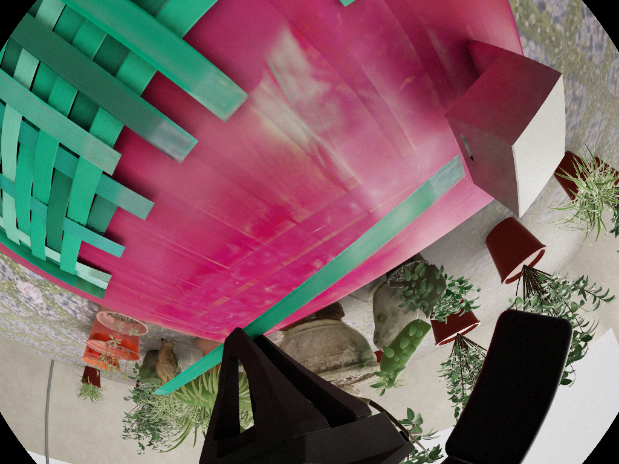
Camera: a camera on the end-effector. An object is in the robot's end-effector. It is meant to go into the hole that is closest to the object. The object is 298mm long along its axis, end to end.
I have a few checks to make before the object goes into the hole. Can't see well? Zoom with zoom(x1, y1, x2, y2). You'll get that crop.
zoom(340, 70, 510, 240)
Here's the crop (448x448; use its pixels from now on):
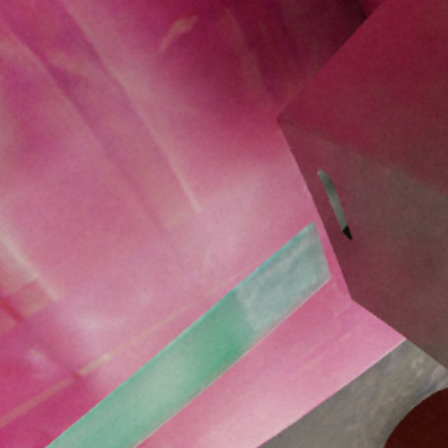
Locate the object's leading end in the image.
[323, 250]
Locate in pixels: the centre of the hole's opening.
[337, 207]
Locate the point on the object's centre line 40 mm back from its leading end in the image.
[158, 399]
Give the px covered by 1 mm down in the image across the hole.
6.0
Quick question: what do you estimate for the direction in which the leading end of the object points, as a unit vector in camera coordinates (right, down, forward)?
[0.72, -0.64, -0.26]
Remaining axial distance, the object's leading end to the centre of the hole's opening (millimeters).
6.2 mm
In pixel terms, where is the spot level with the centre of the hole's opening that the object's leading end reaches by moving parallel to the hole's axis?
[343, 227]
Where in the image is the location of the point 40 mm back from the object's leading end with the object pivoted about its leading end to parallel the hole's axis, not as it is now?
[169, 413]
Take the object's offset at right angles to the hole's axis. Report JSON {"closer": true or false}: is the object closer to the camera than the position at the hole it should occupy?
{"closer": false}
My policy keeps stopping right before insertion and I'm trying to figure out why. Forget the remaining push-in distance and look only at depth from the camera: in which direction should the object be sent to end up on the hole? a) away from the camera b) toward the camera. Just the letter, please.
b
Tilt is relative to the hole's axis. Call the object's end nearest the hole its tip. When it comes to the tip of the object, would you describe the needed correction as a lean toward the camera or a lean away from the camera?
Toward
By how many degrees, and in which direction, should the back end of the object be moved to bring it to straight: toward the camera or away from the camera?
2°, away from the camera
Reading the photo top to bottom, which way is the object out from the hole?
Toward the bottom
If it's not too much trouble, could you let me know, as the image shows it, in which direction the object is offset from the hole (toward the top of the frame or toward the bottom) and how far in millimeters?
Toward the bottom of the frame, 3.1 mm
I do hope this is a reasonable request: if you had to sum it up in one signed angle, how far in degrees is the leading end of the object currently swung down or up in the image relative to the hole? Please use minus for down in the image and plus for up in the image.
-4°
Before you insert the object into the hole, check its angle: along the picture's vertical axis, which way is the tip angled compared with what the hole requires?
Down
